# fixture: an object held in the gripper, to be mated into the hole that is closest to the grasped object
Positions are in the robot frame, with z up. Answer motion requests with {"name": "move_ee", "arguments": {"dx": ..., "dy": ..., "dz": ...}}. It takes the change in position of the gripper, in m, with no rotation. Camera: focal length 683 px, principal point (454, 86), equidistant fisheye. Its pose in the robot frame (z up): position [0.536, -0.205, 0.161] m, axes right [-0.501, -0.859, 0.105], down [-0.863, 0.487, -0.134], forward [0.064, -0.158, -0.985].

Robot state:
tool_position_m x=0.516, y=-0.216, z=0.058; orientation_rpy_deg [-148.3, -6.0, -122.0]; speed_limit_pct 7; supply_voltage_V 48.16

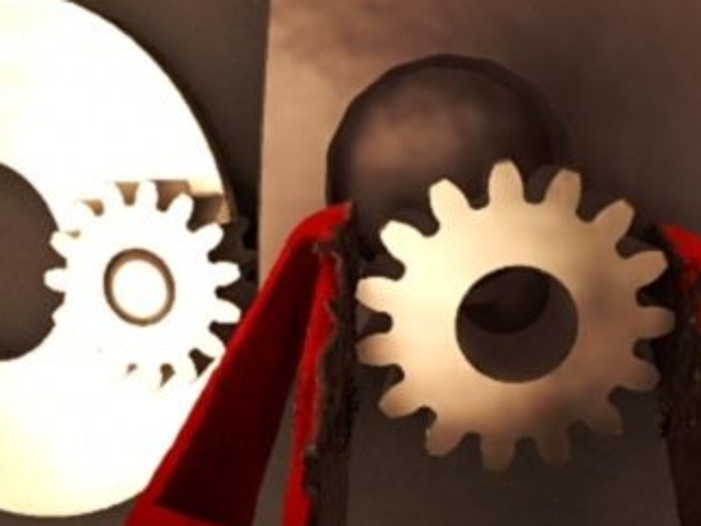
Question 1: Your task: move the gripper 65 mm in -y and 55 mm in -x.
{"name": "move_ee", "arguments": {"dx": -0.055, "dy": -0.065, "dz": 0.000}}

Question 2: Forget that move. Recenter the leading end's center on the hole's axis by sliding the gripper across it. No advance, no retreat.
{"name": "move_ee", "arguments": {"dx": 0.019, "dy": -0.003, "dz": 0.000}}
